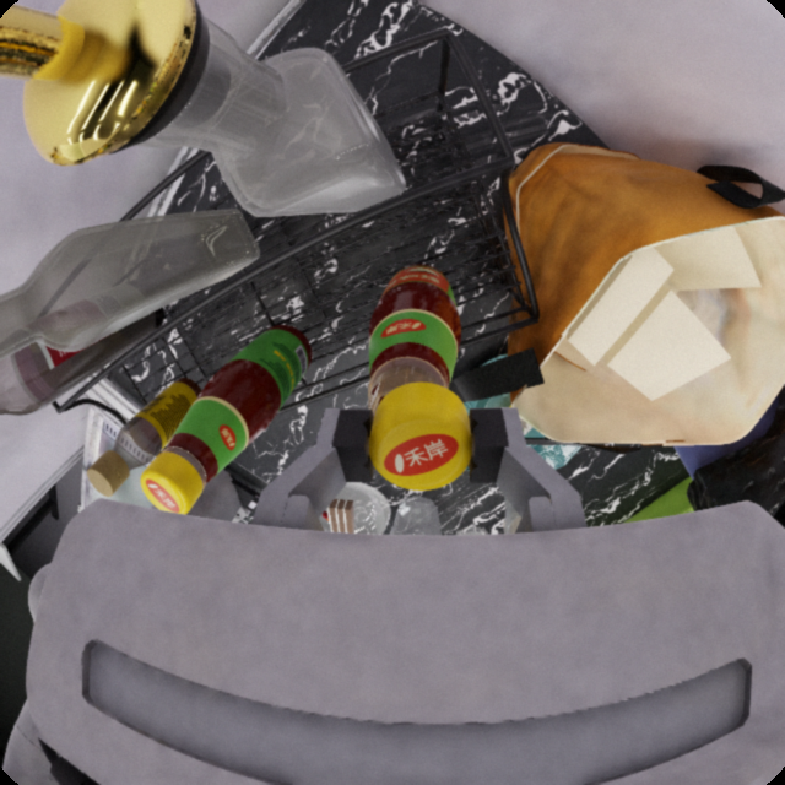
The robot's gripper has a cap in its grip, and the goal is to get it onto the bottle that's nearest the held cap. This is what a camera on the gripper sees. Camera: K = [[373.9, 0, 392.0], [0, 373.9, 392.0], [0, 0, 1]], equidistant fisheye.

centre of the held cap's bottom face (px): (421, 423)
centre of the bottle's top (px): (404, 419)
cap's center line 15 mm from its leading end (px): (420, 451)
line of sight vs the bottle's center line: 32°
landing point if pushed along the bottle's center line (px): (421, 419)
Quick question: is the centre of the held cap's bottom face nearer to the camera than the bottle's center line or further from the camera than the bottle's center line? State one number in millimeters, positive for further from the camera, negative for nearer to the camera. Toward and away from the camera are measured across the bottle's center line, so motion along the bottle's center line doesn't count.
-0.6
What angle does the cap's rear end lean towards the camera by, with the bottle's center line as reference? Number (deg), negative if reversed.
-1
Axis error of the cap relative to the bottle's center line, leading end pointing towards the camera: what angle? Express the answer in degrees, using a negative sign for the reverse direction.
1
